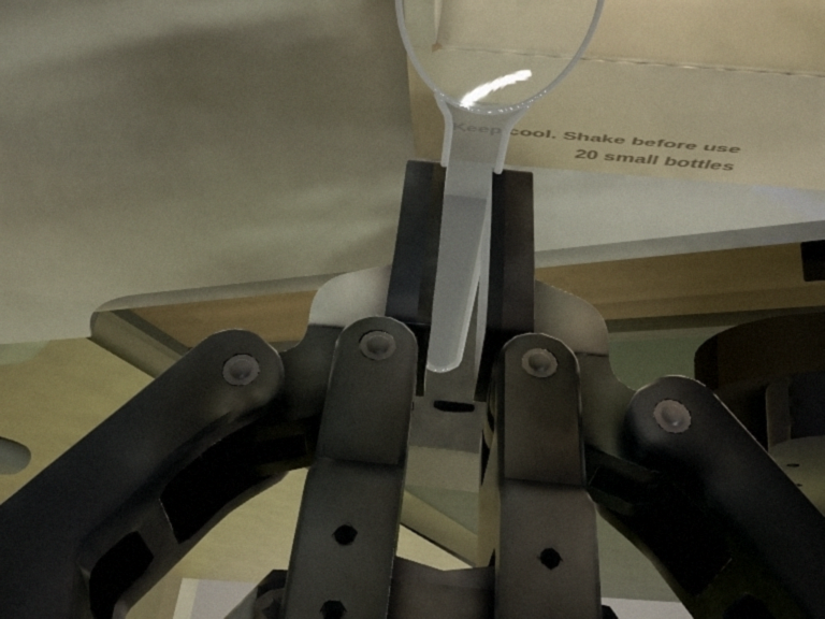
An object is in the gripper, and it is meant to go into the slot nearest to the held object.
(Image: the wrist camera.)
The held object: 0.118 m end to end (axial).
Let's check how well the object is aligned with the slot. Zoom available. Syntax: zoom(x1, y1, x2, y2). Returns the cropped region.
zoom(340, 260, 570, 490)
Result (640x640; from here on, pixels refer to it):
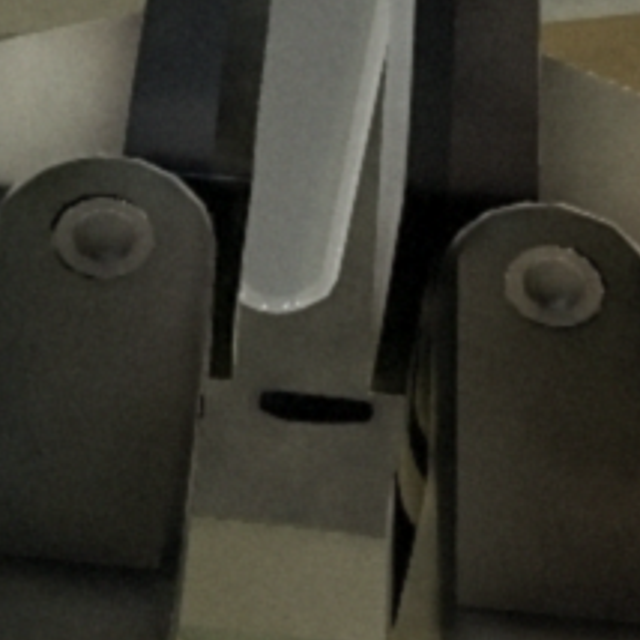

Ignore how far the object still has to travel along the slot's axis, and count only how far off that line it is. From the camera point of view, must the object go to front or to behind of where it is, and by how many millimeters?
To behind, 2.7 mm

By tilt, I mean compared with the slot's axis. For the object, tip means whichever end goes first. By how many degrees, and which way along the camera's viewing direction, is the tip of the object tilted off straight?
11.2° toward the camera

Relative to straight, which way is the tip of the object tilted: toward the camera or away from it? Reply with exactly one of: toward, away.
toward

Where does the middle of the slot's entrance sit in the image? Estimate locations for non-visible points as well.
(315, 409)

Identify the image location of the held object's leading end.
(270, 304)

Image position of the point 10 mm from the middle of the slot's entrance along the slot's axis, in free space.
(323, 374)

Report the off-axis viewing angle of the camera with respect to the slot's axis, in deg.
19.3

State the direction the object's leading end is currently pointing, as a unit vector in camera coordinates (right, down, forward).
[-0.07, 0.59, 0.80]

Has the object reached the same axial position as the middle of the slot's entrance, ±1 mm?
no

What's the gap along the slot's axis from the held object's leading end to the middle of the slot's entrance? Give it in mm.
31.6 mm

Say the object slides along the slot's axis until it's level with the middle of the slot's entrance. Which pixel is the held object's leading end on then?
(250, 422)
